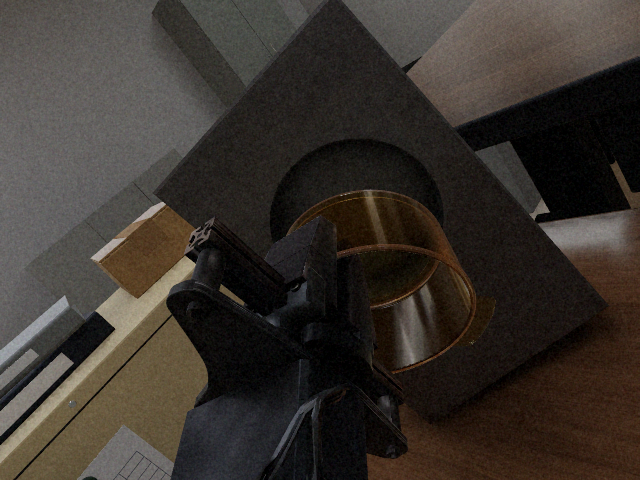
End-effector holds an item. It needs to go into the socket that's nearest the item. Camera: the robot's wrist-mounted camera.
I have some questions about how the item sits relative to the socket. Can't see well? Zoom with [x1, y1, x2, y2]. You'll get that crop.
[190, 100, 520, 430]
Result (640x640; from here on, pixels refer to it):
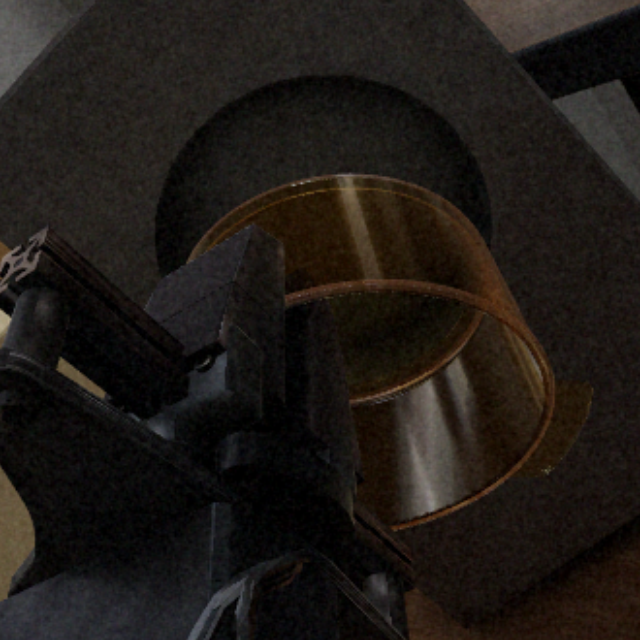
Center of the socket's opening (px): [322, 242]
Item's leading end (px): [333, 300]
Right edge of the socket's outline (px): [491, 217]
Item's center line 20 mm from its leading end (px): [344, 359]
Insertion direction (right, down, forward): [0.02, -0.41, 0.91]
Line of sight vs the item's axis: 44.3°
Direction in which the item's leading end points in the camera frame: [-0.05, -0.66, 0.75]
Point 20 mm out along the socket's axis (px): [327, 275]
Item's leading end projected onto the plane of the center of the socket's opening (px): [330, 278]
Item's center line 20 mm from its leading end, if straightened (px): [339, 339]
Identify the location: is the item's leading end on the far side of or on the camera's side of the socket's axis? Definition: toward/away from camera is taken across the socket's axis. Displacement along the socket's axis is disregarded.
Far side
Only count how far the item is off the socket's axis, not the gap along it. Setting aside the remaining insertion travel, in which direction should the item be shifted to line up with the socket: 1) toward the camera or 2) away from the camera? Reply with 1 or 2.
1
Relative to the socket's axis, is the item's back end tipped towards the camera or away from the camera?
Away
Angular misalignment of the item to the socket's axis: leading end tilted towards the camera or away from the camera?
Towards
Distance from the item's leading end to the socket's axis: 10 mm
